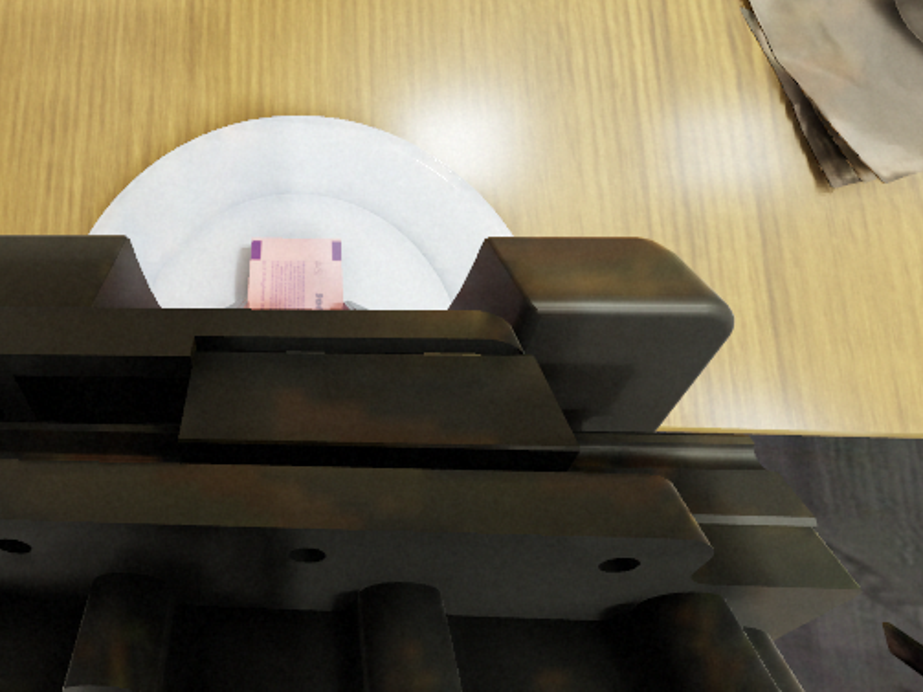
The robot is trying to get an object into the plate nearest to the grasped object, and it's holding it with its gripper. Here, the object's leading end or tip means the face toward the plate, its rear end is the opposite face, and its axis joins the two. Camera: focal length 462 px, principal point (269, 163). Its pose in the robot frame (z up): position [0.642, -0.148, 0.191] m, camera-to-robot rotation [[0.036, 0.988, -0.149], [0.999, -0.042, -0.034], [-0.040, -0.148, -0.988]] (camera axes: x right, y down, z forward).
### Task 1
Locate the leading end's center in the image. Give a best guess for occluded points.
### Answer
(296, 326)
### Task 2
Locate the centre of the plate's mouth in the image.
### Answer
(298, 363)
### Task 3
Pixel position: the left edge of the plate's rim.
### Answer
(71, 361)
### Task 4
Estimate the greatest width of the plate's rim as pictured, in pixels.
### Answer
488 px
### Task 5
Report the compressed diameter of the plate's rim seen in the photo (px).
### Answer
458 px
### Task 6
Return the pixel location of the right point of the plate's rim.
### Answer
(533, 366)
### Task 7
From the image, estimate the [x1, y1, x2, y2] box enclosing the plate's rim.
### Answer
[71, 138, 530, 625]
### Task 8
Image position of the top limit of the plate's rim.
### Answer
(296, 137)
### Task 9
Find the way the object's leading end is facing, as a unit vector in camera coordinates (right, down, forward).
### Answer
[0.04, 0.29, 0.96]
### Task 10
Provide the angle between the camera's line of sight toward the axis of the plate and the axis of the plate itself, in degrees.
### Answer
14.9°
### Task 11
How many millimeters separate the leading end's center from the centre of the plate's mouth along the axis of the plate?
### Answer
Can't tell exactly from nearly end-on: probably 4 to 23 mm. A side view would help.
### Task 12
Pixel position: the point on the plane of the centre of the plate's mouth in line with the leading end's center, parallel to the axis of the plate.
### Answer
(295, 320)
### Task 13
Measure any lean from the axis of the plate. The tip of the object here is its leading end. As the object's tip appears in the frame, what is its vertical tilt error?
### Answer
Tip tilted down
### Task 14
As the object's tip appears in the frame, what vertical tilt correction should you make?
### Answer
Tip tilted up
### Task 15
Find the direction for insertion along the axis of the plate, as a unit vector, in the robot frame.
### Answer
[0.00, 0.00, -1.00]
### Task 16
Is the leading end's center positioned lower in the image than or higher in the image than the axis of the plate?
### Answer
Higher
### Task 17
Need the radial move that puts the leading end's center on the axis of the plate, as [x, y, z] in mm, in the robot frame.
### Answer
[15.4, 0.3, 0.0]
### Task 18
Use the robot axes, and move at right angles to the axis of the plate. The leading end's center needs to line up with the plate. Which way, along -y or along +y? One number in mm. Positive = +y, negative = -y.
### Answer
0.3
